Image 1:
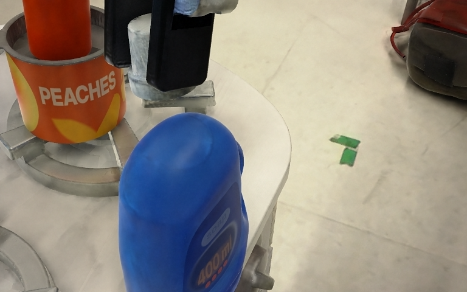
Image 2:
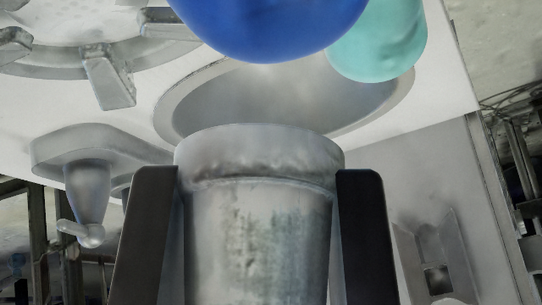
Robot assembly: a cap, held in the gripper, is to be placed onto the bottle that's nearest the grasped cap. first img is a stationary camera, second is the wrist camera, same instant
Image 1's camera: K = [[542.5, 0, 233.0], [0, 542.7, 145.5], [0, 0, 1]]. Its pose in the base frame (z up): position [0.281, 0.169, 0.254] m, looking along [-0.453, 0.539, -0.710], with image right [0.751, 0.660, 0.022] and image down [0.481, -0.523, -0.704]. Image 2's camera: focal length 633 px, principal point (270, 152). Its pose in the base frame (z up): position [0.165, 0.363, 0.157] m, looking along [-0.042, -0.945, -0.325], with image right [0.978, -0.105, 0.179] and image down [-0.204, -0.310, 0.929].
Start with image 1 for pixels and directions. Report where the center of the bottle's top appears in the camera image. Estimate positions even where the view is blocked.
(184, 127)

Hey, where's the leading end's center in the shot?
(165, 84)

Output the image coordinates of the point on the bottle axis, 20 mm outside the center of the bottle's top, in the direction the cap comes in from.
(181, 87)

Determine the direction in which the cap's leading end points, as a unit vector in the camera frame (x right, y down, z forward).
[0.08, 0.82, 0.57]

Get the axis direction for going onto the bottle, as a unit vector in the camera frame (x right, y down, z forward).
[-0.02, 0.70, 0.71]

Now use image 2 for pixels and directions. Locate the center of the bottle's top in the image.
(285, 37)

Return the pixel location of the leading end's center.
(259, 156)

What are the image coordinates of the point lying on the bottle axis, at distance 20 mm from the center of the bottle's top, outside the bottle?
(310, 155)

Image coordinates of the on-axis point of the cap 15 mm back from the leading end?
(256, 255)

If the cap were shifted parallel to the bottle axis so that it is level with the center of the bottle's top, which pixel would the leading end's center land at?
(239, 50)

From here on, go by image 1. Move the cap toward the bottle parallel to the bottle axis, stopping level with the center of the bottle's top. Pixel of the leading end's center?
(168, 120)

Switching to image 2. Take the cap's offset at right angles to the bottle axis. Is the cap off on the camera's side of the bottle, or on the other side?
the other side

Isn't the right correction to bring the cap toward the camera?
Yes

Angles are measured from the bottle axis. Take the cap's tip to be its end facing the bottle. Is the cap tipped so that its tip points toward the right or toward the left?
Its tip points toward the right.

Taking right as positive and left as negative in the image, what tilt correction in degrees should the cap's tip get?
-11.1°

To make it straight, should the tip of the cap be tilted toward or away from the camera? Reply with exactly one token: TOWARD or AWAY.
TOWARD

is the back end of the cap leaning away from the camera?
no

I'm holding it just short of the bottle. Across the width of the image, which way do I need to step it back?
To the right.

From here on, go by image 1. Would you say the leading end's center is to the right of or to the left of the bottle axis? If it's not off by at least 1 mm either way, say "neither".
left

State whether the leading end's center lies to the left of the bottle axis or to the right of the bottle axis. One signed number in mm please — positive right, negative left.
-5.9
